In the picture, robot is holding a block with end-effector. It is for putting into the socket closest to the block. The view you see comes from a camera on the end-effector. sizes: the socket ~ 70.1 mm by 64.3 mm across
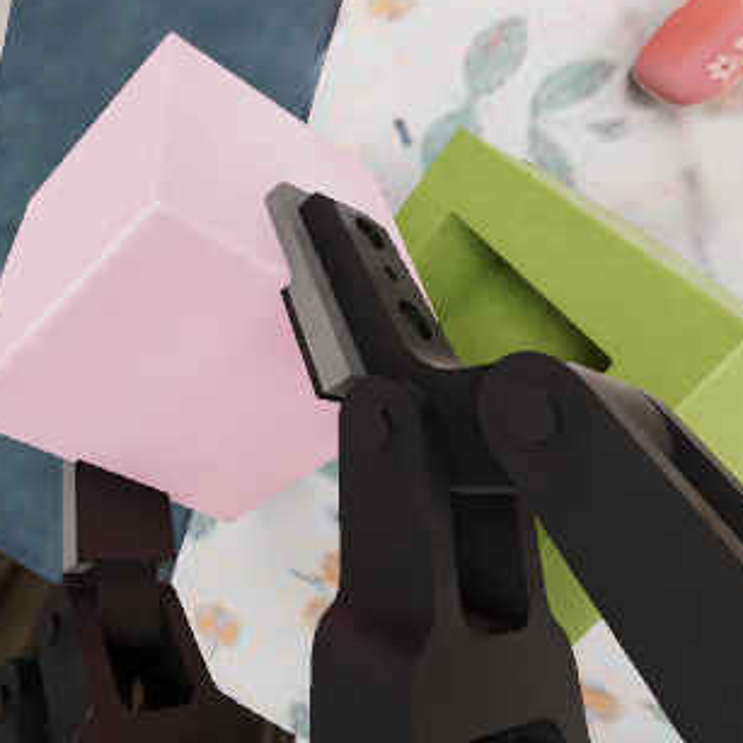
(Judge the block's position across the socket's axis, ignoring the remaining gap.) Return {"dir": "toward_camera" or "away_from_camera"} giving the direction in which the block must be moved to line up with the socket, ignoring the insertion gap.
{"dir": "away_from_camera"}

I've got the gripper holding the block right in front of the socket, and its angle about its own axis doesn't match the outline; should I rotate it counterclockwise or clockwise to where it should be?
Rotate it 12° counterclockwise.

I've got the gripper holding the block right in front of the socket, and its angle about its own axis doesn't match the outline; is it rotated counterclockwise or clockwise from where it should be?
It's rotated 12° clockwise from where it should be.

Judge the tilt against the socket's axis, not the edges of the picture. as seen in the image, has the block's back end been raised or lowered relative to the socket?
it's been raised.

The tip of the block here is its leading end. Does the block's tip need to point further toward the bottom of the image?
No

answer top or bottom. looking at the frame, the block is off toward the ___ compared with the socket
bottom
